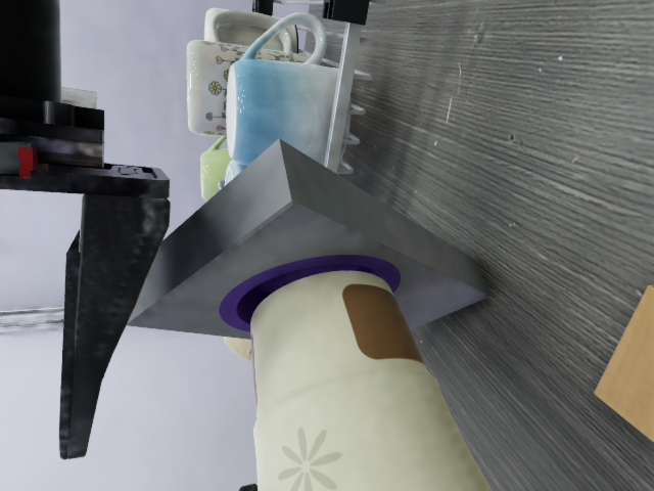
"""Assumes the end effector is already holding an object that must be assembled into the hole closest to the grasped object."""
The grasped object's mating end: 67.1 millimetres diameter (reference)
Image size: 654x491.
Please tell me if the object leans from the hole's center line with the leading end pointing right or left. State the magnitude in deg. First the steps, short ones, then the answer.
Leading end at (322, 308)
50 mm back along its center line: (350, 423)
If it were straight, that would be at (348, 427)
The difference has a component of 2.4 px right
At about 2.61 px/mm, that's 2.4 / 2.61 = 0.9 mm
Its tail end leans asin(0.9 / 50) = 1° that way, so its leading end points left
So: left, 1°

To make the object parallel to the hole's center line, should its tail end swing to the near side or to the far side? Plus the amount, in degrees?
far side, 8°

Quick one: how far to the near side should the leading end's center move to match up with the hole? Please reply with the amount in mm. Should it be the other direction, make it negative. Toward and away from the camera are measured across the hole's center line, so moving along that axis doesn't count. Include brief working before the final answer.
Leading end at (322, 308), hole at (312, 300)
Gap along the axis ≈ 7.6 mm
Pushed straight in, it lands at (319, 293)
Its miss has a component of 5.6 px to the near side
Scale that way ≈ 0.81 px/mm
Offset = 5.6 / 0.81 = 6.9 mm
So: -6.9
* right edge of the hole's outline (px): (385, 285)
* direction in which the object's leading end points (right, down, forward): [-0.21, -0.77, 0.60]
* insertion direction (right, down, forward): [-0.20, -0.85, 0.49]
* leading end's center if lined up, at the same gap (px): (315, 315)
